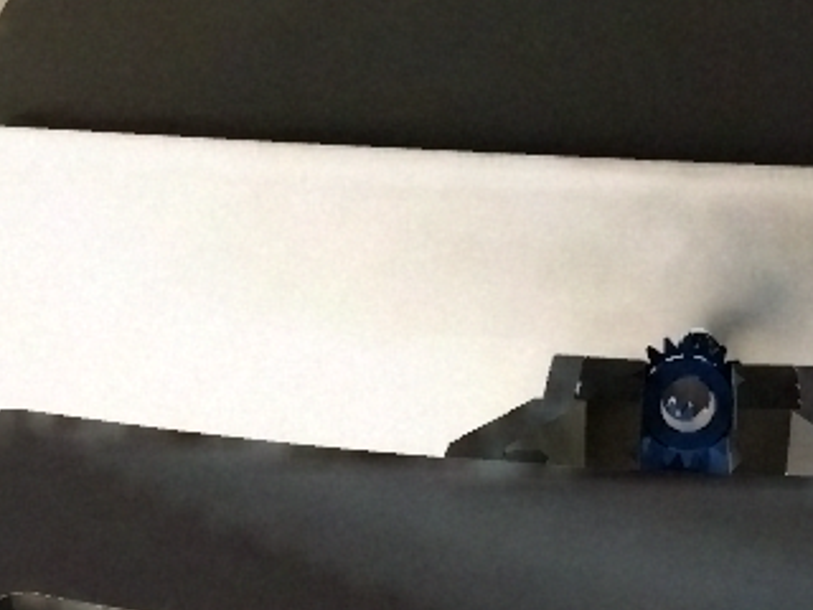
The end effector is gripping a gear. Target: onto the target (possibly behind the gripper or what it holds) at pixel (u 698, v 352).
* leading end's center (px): (686, 397)
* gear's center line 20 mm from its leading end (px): (687, 404)
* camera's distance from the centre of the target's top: 21.8 cm
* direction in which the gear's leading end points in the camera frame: [0.00, 0.17, 0.98]
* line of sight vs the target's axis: 3 deg
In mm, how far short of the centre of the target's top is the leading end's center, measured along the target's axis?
Can't tell exactly when looking along the axis: about 0 to 20 mm. A look from the side would help.
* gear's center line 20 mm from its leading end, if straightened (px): (686, 407)
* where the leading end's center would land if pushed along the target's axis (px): (686, 396)
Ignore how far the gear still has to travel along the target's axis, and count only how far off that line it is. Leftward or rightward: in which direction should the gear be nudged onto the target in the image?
Rightward
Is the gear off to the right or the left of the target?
It's off to the left.
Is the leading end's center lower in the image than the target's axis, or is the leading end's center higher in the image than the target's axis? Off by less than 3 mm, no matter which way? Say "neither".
lower
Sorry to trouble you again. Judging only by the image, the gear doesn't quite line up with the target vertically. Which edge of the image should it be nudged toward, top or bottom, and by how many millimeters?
Top, 7.5 mm
